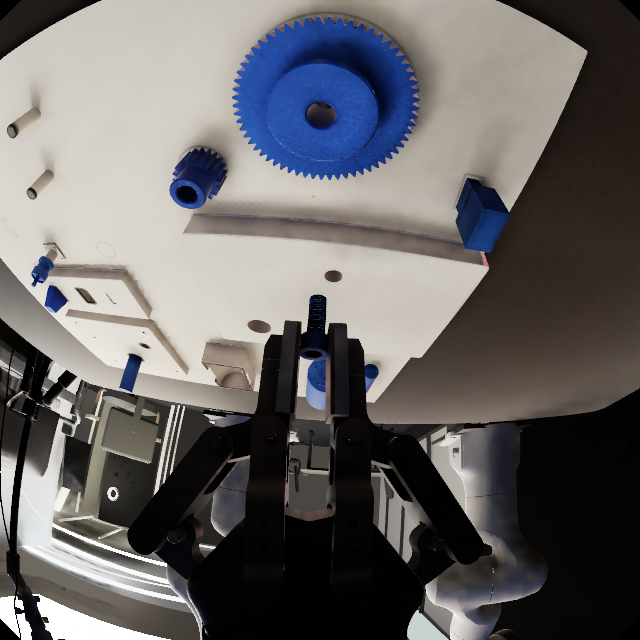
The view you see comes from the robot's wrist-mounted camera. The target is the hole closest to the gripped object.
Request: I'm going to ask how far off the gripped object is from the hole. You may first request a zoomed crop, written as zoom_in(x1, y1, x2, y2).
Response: zoom_in(230, 200, 360, 330)
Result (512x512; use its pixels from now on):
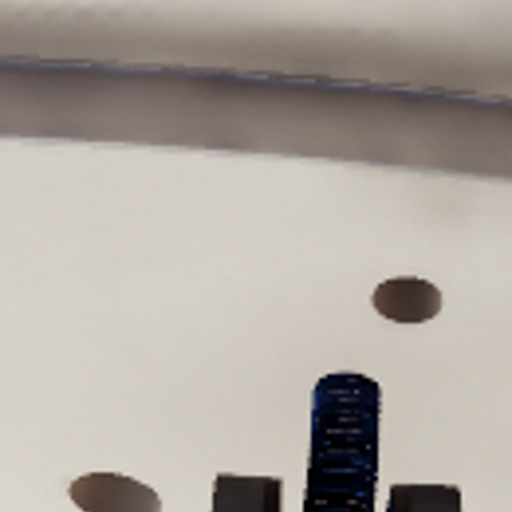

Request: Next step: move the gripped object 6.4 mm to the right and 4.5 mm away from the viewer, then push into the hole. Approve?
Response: Yes. It's already straight, so go ahead.
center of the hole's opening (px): [407, 301]
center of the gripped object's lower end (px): [347, 388]
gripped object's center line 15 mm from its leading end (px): [338, 500]
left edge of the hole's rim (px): [371, 298]
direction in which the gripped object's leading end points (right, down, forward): [0.06, -0.84, 0.53]
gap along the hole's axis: 17.7 mm
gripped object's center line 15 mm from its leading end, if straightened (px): [336, 500]
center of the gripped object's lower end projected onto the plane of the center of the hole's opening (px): [358, 273]
